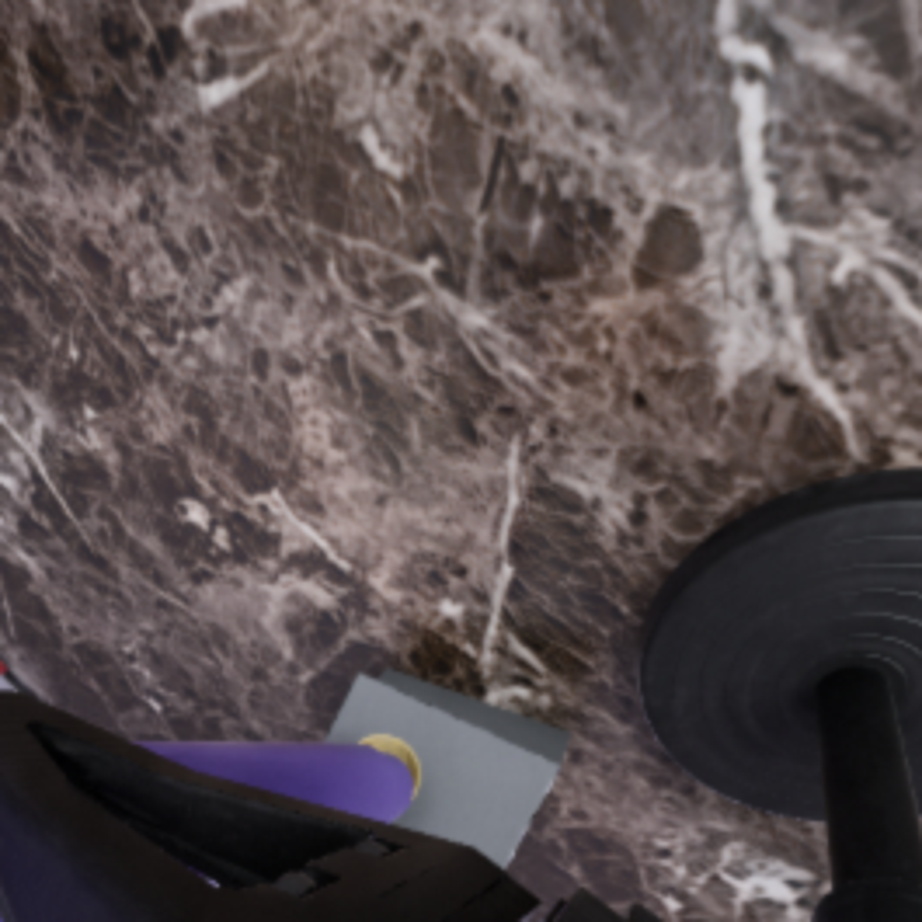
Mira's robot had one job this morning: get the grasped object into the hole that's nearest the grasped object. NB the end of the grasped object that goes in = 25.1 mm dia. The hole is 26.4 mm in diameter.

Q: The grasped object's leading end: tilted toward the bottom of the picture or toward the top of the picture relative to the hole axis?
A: Up
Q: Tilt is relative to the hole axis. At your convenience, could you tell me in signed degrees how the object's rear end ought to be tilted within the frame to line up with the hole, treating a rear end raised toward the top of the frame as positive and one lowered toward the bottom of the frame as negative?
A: +5.8°
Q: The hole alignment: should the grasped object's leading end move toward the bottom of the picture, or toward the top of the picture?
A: Up
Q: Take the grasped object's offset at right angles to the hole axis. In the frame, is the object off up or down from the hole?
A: down
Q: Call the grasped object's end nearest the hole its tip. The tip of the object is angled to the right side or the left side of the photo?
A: It is angled to the right side.
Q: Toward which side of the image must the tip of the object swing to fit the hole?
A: Left
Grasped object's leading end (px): [380, 787]
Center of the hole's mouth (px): [379, 775]
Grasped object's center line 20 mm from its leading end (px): [356, 790]
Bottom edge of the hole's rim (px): [380, 812]
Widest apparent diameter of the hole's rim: 75 px
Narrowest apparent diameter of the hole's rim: 73 px
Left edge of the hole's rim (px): [343, 776]
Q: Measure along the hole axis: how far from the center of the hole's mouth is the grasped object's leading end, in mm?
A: Unclear from nearly end-on: probably 0 to 22 mm. A look from the side would settle it.
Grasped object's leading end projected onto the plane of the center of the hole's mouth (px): [384, 788]
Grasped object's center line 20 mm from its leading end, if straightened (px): [367, 784]
